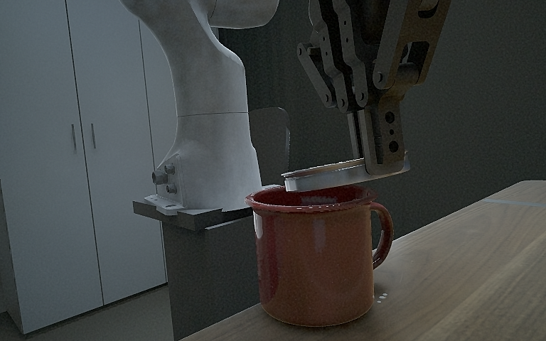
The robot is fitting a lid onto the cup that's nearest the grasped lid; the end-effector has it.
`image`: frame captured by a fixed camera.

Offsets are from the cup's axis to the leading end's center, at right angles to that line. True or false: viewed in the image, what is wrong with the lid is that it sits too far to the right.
True

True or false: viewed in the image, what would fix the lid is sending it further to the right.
False

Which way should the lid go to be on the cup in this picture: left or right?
left

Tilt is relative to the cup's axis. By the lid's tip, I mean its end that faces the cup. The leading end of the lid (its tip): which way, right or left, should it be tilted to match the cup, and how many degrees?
Left, 7.9°

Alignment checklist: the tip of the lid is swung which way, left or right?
right

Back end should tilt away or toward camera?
toward

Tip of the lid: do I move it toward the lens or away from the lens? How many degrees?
Away from the lens, 5.8°
